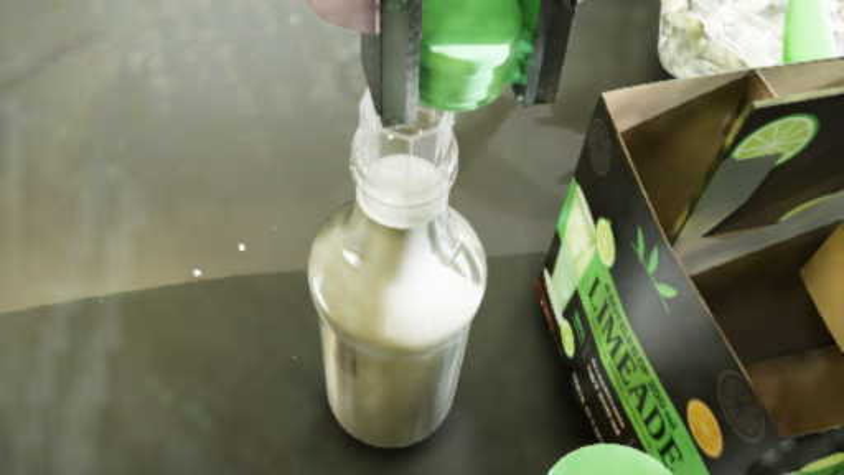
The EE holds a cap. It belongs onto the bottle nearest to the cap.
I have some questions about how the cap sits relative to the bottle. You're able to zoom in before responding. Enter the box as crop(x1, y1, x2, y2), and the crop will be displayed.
crop(320, 0, 640, 320)
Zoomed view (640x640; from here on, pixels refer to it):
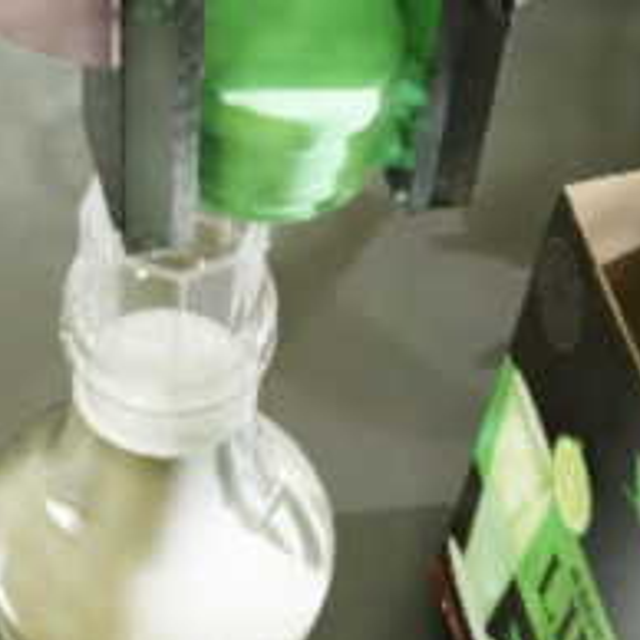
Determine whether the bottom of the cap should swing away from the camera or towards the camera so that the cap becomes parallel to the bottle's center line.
Towards
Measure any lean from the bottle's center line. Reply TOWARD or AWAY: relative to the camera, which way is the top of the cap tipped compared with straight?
TOWARD
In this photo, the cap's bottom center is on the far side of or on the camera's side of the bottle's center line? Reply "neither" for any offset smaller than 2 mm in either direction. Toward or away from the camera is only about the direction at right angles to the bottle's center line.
Far side
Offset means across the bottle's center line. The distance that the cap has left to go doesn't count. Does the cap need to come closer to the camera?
Yes.
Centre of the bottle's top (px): (175, 208)
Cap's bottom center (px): (263, 127)
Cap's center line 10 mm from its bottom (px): (274, 64)
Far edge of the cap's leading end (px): (270, 36)
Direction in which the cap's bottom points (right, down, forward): [-0.08, 0.44, 0.90]
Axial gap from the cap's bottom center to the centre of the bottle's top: 4.7 mm
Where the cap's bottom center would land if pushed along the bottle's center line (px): (259, 159)
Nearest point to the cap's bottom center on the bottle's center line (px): (177, 177)
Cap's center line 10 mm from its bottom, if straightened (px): (272, 56)
